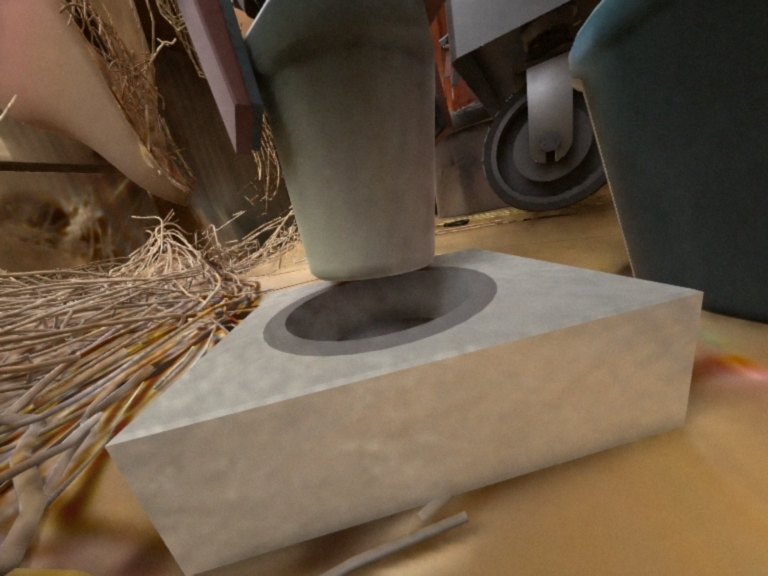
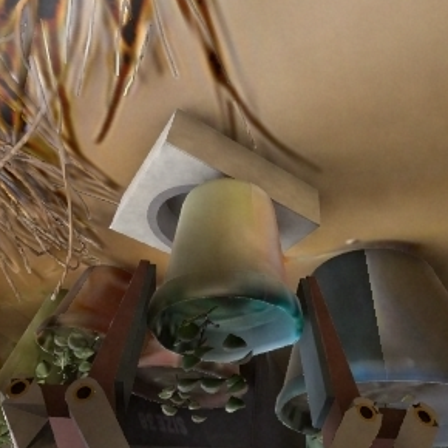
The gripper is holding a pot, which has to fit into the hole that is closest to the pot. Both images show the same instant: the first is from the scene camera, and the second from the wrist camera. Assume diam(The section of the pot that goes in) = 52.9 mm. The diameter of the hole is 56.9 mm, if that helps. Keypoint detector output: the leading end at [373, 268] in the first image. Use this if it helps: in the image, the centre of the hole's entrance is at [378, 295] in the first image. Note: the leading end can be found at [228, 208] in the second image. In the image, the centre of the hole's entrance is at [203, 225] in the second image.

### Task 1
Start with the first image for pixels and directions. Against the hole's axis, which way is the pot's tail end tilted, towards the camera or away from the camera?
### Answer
away
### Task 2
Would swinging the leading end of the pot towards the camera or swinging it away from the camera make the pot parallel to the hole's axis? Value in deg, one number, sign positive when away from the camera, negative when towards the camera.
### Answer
3
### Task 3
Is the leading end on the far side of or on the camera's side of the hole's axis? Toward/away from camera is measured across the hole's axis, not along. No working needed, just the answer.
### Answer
far side
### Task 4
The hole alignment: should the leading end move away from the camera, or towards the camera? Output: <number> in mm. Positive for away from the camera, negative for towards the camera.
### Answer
-27
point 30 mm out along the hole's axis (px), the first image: [356, 196]
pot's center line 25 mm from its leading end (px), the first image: [365, 205]
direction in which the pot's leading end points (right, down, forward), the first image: [0.13, 0.97, 0.22]
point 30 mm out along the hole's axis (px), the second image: [195, 267]
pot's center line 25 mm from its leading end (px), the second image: [227, 244]
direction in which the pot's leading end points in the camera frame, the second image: [0.00, -0.74, 0.67]
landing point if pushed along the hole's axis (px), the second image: [229, 203]
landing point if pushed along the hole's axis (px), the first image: [375, 277]
